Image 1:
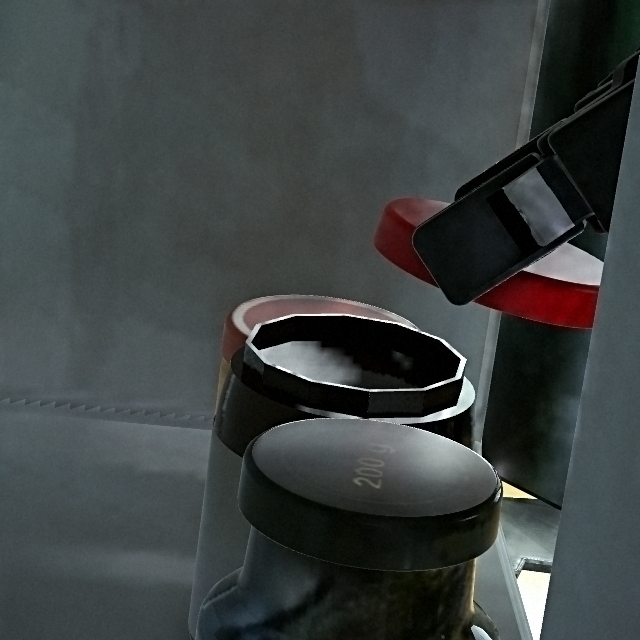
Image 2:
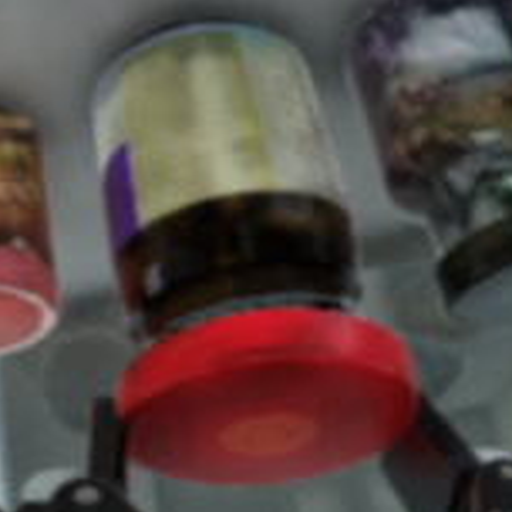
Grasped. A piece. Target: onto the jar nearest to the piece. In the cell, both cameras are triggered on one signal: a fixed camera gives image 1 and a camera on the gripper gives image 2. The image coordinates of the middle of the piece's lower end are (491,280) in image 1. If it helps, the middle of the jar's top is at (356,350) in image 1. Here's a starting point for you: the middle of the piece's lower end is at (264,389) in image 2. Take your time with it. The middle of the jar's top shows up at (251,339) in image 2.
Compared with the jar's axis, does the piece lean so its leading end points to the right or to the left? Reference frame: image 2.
right
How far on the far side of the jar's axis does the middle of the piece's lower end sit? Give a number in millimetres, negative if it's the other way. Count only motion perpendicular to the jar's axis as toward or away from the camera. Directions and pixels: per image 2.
-31.7
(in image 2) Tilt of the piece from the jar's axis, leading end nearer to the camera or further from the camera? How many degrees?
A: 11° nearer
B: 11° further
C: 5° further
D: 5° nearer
B
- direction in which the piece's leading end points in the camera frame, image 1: [-0.30, 0.92, 0.24]
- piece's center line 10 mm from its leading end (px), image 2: (268,431)
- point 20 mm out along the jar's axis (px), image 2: (264,411)
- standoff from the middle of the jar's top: 23.0 mm
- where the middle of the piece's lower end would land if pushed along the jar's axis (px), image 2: (245,292)
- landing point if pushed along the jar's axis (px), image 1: (478,364)
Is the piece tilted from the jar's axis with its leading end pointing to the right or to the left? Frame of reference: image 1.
left
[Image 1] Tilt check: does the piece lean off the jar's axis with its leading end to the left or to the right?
left
